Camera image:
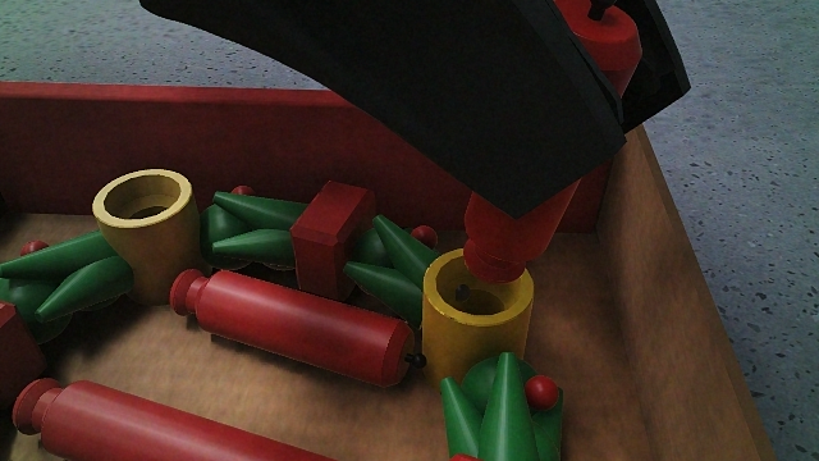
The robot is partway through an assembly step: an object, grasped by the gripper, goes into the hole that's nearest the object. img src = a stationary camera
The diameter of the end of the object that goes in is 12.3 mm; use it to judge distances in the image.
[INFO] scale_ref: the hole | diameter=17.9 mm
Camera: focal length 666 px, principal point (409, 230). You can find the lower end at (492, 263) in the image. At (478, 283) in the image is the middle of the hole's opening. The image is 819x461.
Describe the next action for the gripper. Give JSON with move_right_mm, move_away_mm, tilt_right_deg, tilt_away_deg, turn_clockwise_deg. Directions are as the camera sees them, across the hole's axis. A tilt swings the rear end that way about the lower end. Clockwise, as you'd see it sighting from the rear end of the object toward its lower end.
{"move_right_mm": -2.2, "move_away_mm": 8.0, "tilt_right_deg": -11, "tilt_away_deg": 5, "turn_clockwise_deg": 0}

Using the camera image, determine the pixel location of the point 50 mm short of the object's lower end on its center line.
(586, 36)

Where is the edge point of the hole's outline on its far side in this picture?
(482, 254)

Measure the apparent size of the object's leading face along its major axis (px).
63 px

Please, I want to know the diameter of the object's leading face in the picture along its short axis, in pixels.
45 px

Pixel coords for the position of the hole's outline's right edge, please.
(522, 288)

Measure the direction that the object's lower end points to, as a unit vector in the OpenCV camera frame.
[-0.17, 0.67, 0.73]

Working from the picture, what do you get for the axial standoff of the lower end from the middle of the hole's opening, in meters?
0.014 m

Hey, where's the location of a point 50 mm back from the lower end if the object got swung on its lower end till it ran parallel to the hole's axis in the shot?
(520, 11)

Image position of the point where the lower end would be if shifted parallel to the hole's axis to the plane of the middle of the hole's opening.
(486, 311)
